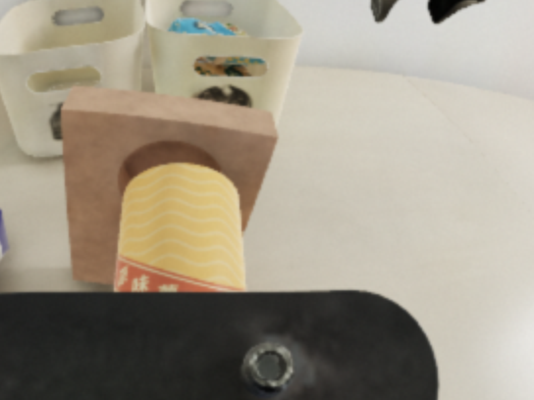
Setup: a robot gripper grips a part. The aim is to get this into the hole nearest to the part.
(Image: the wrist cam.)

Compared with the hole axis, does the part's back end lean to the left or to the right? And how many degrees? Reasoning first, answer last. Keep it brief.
Leading end at (180, 203)
50 mm back along its center line: (180, 279)
If it were straight, that would be at (177, 271)
The difference has a component of 3.3 px to the right
At about 1.98 px/mm, that's 3.3 / 1.98 = 1.7 mm
Its back end leans asin(1.7 / 50) = 2° that way, so its leading end points to the left
Answer: Right, 2 degrees
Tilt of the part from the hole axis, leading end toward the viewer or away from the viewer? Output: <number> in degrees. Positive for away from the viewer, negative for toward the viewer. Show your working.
Leading end at (180, 203)
50 mm back along its center line: (180, 279)
If it were straight, that would be at (177, 271)
The difference has a component of 9.6 px away from the viewer
At about 1.21 px/mm, that's 9.6 / 1.21 = 7.9 mm
Its back end leans asin(7.9 / 50) = 9° that way, so its leading end points toward the viewer
Answer: -9
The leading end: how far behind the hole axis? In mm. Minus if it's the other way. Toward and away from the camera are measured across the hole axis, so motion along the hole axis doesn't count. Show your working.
Leading end at (180, 203), hole at (170, 184)
Gap along the axis ≈ 24.2 mm
Pushed straight in, it lands at (182, 176)
Its miss has a component of 8.6 px toward the viewer
Scale that way ≈ 1.23 px/mm
Offset = 8.6 / 1.23 = 7.0 mm
Answer: -7.0
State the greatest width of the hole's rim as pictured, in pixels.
107 px
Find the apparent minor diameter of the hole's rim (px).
81 px
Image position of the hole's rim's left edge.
(117, 182)
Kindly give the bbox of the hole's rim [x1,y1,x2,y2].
[117, 140, 224, 222]
